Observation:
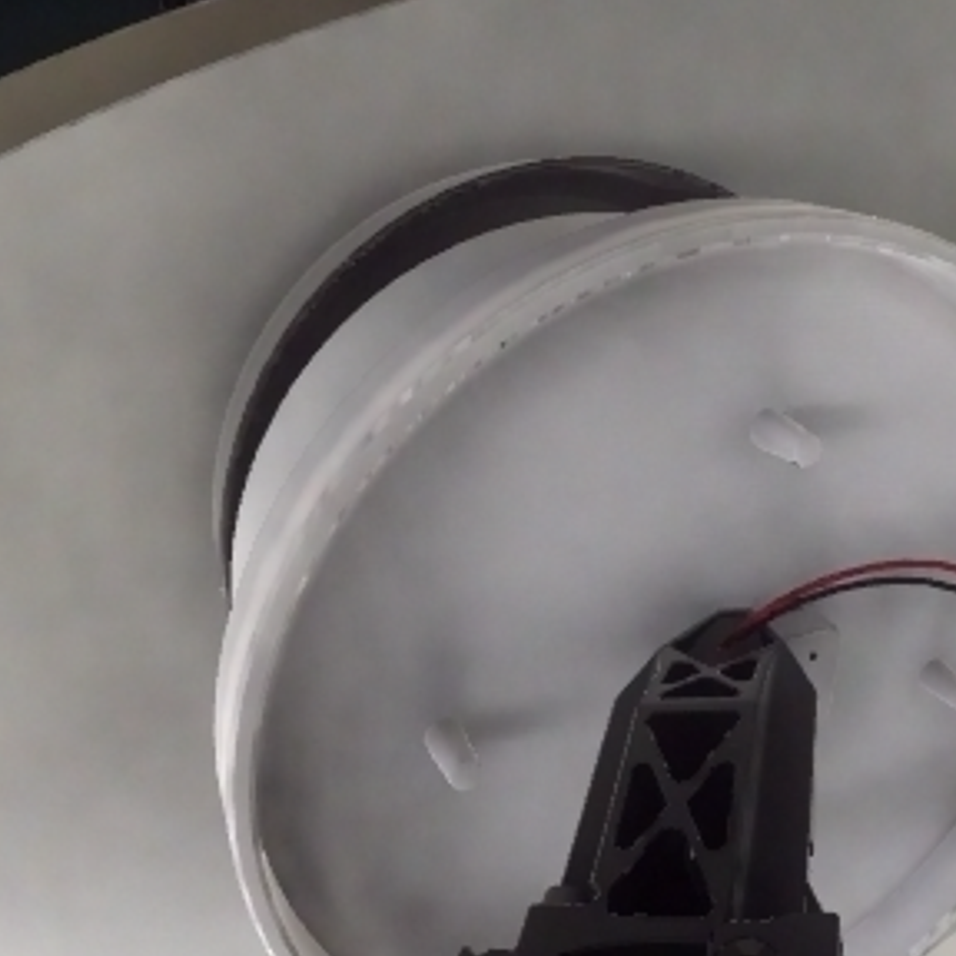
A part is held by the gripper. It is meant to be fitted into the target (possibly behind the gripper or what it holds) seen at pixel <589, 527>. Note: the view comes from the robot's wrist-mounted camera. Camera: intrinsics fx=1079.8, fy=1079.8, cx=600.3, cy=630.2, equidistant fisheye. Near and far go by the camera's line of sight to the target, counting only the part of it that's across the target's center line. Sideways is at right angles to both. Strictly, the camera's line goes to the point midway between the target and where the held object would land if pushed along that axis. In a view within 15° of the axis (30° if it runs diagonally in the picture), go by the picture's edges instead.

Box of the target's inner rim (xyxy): [230, 167, 869, 829]
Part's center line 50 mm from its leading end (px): (691, 674)
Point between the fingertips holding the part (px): (745, 732)
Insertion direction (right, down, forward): [-0.43, -0.40, 0.81]
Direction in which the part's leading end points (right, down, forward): [-0.40, -0.44, 0.81]
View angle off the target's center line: 32 deg
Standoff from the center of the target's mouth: 22.6 mm
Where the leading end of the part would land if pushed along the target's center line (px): (544, 532)
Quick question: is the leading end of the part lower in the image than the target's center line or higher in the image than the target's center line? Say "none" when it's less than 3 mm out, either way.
Lower
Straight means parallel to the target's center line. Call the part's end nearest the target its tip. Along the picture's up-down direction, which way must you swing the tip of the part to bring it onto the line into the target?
Downward
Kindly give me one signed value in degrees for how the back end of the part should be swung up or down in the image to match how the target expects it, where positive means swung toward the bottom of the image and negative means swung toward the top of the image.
-3°
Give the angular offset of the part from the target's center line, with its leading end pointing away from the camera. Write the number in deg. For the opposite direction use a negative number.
0
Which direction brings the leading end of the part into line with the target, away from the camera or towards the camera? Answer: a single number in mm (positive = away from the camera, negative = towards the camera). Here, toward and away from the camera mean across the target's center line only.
+9.1
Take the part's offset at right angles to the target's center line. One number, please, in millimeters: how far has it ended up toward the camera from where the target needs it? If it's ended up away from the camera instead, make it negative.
+9.1 mm
